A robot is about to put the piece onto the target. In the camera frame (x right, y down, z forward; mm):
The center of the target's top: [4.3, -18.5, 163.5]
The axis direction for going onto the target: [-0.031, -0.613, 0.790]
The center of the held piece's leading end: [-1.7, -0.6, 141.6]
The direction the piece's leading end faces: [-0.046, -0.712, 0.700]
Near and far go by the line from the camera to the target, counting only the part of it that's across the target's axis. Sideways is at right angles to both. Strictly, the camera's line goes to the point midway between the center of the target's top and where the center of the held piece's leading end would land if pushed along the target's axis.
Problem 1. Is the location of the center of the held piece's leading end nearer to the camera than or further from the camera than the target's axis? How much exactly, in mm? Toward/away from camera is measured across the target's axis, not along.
Further, 0.4 mm
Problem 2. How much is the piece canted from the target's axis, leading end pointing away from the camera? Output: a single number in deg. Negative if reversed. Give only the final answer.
-8
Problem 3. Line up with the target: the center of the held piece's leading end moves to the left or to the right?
Right
